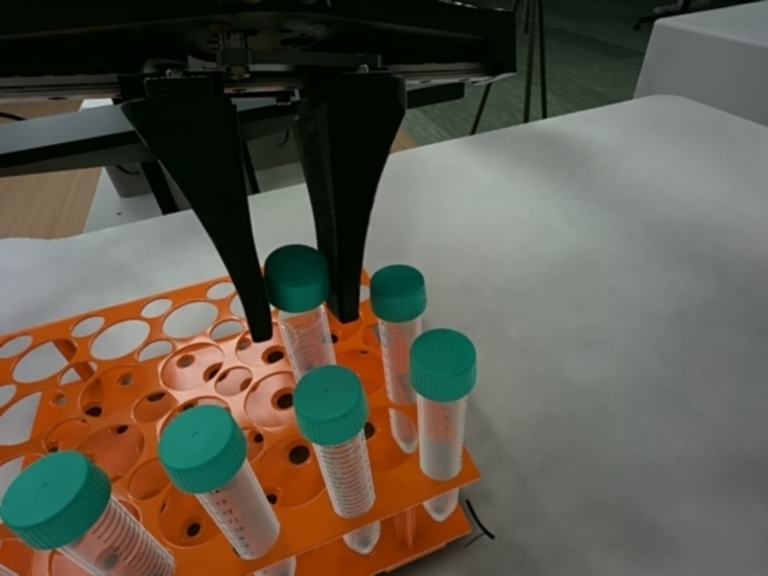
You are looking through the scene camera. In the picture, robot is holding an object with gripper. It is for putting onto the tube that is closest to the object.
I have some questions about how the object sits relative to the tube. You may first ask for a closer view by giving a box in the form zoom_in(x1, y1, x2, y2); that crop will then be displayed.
zoom_in(220, 220, 360, 360)
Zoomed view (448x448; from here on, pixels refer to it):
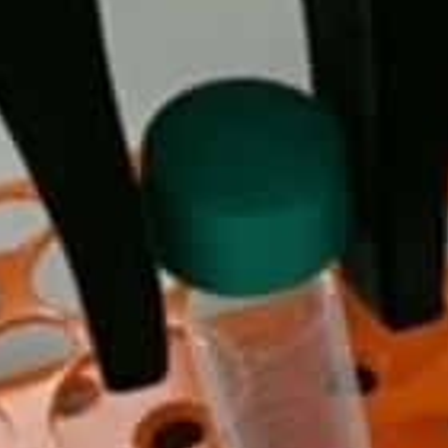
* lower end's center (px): (246, 219)
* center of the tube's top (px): (260, 303)
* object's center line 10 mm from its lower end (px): (244, 151)
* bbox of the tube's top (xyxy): [184, 250, 337, 358]
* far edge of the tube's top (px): (248, 254)
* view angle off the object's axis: 42 degrees
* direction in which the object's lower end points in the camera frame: [-0.12, 0.66, 0.74]
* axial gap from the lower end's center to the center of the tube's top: 9.5 mm
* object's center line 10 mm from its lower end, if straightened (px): (226, 142)
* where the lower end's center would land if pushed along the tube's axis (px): (263, 285)
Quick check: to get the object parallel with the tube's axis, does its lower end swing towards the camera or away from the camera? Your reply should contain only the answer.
towards
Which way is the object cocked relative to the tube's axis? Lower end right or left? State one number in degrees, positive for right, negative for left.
-8
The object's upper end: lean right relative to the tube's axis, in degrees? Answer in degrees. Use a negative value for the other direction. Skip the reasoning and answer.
8
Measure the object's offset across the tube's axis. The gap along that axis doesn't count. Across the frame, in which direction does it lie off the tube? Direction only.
right
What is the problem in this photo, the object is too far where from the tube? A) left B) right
B
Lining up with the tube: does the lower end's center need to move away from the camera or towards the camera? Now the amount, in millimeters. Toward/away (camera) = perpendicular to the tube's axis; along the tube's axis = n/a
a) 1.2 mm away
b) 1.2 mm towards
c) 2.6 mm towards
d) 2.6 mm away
c
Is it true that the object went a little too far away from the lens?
Yes
